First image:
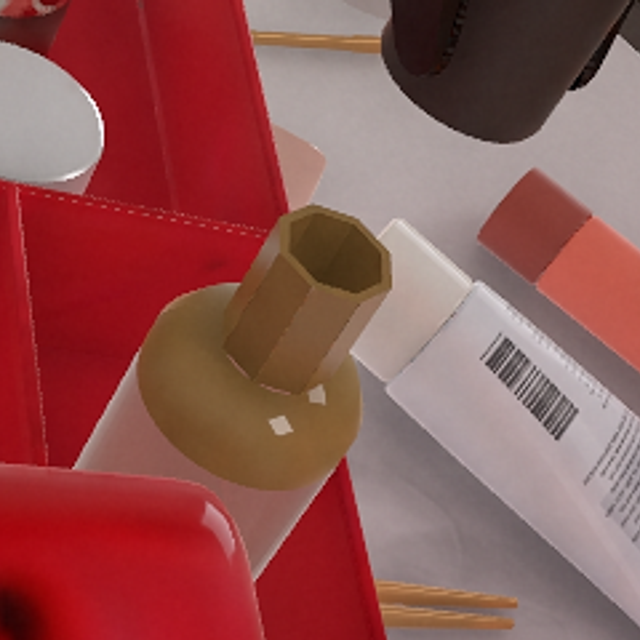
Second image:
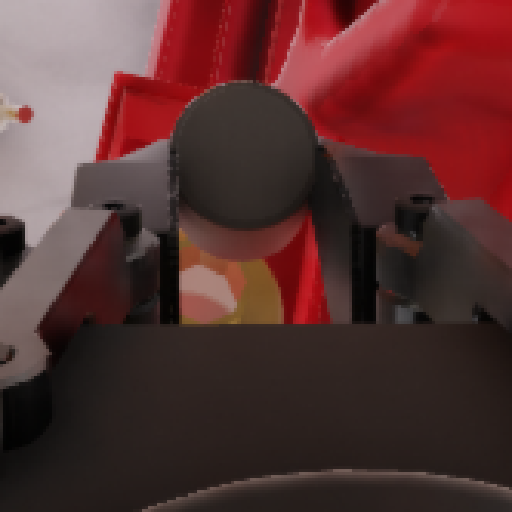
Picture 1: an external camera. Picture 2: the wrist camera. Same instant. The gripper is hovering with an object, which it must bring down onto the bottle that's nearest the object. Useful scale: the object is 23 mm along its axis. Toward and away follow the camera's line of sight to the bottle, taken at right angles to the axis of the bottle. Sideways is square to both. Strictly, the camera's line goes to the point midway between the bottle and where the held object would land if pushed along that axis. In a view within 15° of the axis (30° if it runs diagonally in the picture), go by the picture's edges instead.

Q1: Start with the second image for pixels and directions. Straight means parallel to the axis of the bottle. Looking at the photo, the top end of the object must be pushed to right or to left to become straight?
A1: right

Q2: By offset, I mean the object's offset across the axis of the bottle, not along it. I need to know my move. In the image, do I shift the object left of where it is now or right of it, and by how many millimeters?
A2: Left of it, 3.6 mm

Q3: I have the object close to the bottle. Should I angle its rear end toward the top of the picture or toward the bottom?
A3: Top

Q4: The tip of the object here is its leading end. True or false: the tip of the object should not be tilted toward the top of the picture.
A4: True

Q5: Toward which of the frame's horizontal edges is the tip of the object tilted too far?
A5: Toward the top edge

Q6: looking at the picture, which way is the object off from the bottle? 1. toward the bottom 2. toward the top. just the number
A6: 2

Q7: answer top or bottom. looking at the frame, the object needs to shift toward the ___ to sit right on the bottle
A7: bottom
